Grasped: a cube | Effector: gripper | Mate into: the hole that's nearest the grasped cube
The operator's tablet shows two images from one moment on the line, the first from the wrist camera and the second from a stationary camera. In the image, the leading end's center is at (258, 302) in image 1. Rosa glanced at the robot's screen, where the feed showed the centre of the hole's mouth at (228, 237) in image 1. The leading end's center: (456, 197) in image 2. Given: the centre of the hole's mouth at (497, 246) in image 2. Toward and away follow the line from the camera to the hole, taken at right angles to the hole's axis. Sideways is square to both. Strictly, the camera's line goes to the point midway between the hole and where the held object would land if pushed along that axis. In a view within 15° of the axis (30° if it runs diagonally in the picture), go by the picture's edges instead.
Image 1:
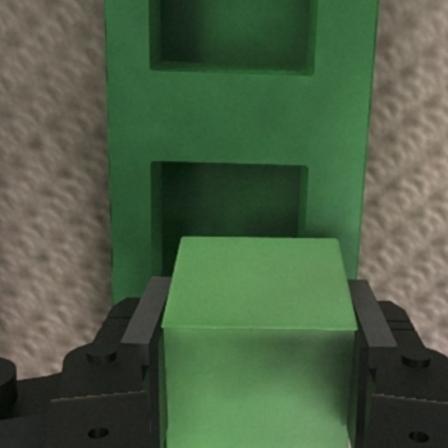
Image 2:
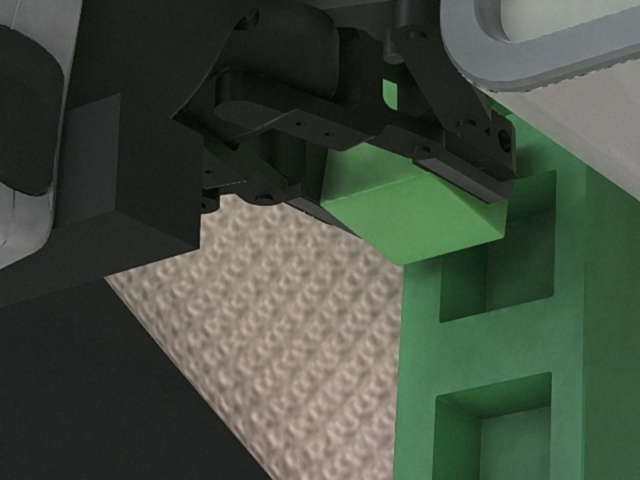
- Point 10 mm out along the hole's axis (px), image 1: (227, 252)
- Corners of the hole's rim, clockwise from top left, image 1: (150, 160), (308, 165), (300, 309), (151, 305)
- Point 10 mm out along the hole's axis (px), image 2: (476, 233)
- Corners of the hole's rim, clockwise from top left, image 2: (444, 200), (556, 168), (553, 296), (438, 323)
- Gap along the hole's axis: 9 mm
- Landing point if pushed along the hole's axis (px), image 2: (475, 209)
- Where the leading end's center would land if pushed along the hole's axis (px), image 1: (258, 287)
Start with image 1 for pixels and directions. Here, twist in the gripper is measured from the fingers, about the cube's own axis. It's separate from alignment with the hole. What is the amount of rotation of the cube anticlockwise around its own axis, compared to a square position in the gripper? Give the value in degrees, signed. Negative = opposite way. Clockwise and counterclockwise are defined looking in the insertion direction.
0
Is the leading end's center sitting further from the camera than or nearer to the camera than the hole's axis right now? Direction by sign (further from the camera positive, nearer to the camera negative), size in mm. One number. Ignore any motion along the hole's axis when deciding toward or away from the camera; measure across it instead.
+13
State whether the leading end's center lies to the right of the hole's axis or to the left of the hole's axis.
Right
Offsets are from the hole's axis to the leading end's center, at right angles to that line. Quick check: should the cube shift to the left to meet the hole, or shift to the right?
It should shift to the left.
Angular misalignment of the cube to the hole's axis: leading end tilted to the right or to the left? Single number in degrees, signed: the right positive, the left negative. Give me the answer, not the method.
+1
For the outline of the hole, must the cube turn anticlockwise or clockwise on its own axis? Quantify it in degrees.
Clockwise, 1 degree
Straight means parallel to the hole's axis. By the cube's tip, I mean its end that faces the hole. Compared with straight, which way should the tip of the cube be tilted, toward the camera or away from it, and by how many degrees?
Away from the camera, 7°
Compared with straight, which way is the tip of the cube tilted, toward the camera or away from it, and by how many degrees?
Toward the camera, 7°
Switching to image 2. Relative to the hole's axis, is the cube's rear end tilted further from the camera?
Yes
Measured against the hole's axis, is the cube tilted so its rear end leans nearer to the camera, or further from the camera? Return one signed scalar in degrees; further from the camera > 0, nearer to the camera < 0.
+4
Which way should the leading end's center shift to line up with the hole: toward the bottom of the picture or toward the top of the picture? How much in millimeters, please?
Down, 5 mm
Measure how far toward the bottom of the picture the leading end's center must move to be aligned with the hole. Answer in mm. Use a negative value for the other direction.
+5
